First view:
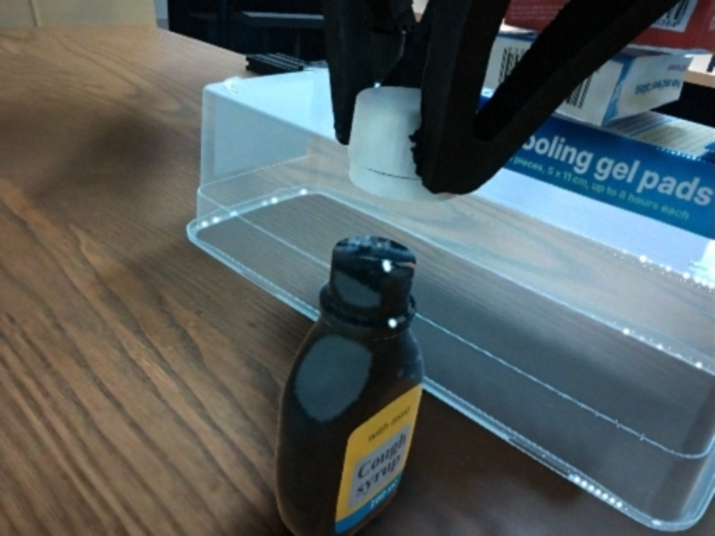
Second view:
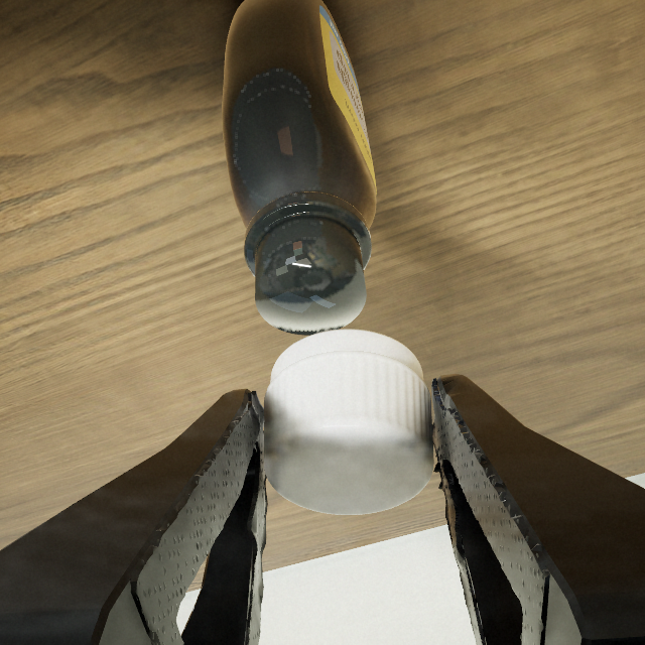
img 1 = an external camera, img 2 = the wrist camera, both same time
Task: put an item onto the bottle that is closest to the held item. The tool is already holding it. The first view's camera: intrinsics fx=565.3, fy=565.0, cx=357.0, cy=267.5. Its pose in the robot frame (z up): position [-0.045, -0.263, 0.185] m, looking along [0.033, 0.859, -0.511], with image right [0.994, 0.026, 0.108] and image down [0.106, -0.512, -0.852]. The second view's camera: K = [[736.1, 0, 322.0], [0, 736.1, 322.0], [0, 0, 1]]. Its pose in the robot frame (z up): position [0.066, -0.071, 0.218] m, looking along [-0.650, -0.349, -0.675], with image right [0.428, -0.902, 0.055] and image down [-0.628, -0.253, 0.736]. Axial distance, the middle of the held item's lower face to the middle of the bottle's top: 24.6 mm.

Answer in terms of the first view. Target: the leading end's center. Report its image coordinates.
[405, 182]
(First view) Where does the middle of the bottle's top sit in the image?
[374, 255]
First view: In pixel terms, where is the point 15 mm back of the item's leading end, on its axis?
[413, 123]
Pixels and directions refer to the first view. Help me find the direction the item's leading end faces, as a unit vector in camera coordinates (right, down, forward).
[-0.10, 0.89, 0.45]
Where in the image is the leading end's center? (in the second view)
[346, 379]
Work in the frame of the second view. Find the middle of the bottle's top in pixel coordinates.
[310, 298]
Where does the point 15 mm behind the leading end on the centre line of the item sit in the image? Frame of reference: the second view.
[348, 445]
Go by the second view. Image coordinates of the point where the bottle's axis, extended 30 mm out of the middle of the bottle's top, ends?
[318, 412]
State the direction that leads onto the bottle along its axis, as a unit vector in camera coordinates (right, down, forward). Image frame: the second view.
[-0.05, -0.74, 0.67]
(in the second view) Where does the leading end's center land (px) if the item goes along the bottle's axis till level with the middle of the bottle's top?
[337, 288]
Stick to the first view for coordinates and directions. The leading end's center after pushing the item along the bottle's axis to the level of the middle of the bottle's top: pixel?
[391, 264]
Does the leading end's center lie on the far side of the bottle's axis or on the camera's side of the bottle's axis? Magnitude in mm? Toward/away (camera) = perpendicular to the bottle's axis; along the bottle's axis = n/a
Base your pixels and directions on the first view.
3.6 mm to the camera's side
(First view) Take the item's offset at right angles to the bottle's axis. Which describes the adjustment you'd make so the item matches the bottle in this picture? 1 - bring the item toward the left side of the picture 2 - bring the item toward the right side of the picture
1
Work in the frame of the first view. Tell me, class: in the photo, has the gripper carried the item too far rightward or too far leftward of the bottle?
It has carried it too far rightward.
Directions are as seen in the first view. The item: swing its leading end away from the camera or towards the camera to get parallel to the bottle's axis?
away
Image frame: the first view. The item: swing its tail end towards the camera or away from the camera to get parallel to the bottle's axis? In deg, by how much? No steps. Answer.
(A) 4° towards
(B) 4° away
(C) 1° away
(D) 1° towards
A
